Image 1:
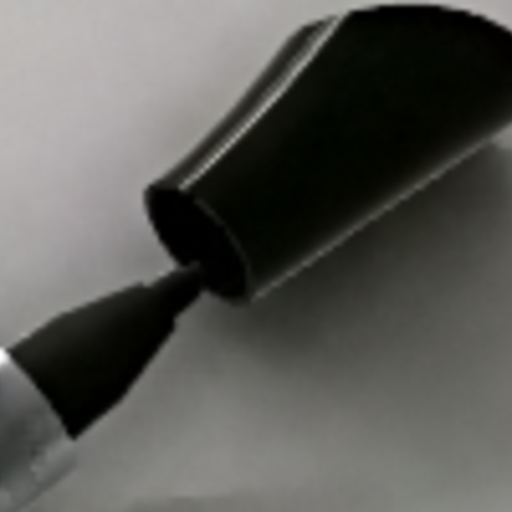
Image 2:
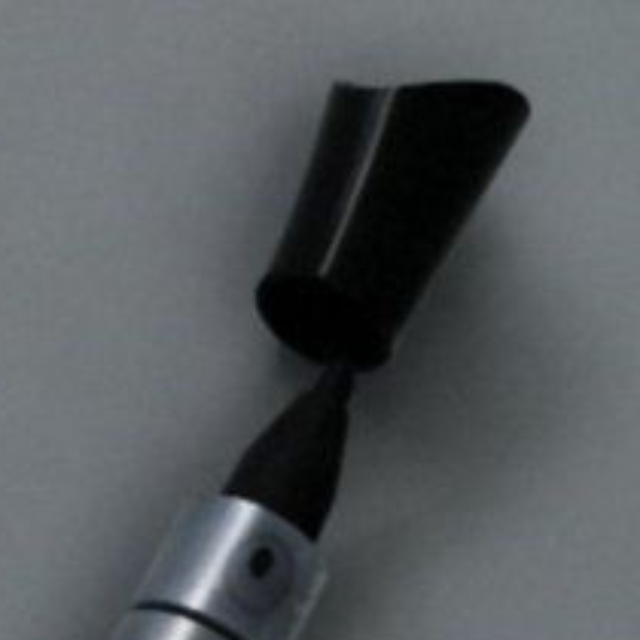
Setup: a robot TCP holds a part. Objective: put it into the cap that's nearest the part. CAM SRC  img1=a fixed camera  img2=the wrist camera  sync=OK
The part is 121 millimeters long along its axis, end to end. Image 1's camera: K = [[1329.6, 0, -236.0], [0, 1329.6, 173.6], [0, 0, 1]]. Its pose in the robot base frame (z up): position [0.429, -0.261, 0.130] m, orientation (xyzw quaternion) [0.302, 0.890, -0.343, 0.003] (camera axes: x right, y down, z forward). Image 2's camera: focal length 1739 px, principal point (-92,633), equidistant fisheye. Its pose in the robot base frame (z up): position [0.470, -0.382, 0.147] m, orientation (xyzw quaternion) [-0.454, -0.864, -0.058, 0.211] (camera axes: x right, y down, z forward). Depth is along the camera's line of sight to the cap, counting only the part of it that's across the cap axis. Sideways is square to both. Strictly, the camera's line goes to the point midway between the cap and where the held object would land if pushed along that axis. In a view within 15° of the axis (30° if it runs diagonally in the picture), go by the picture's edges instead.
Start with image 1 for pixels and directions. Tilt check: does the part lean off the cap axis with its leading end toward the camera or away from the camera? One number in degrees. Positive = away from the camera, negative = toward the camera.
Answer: +1
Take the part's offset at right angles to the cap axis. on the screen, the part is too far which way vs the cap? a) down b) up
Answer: a
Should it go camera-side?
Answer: No.
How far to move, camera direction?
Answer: 3.3 mm away from the camera.
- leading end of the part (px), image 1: (204,269)
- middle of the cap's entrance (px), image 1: (198,243)
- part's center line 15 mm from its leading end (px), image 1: (92,354)
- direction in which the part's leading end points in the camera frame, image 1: [0.81, -0.55, 0.21]
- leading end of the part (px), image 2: (347,359)
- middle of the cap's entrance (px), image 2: (322,322)
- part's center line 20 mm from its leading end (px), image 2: (269,513)
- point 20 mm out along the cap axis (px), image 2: (240,471)
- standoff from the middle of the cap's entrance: 2.7 mm
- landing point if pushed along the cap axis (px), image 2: (357,340)
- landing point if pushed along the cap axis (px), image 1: (224,254)
